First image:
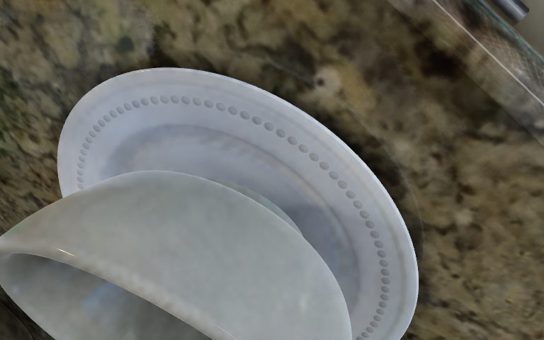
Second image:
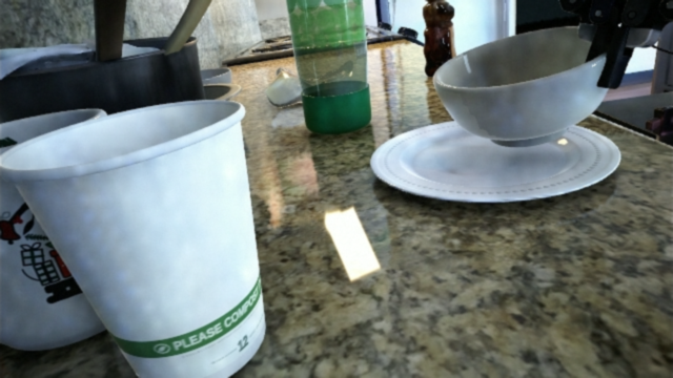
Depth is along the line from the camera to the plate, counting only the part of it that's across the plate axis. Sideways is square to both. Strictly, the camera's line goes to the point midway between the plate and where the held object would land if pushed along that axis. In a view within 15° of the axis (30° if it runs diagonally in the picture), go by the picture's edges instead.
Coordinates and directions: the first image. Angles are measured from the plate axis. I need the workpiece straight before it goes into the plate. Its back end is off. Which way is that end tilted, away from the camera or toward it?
Away from the camera.
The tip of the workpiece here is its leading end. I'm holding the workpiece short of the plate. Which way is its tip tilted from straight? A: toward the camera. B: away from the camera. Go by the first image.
A
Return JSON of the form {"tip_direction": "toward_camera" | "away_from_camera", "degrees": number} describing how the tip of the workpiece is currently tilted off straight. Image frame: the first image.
{"tip_direction": "toward_camera", "degrees": 10}
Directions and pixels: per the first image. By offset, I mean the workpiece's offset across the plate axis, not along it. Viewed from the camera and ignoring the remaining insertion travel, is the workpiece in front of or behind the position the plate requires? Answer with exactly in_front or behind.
in_front
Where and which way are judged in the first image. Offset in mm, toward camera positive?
32.9 mm
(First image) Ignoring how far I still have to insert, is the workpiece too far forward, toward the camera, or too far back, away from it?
It's too far forward.
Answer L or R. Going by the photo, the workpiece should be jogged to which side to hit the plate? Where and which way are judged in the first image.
L
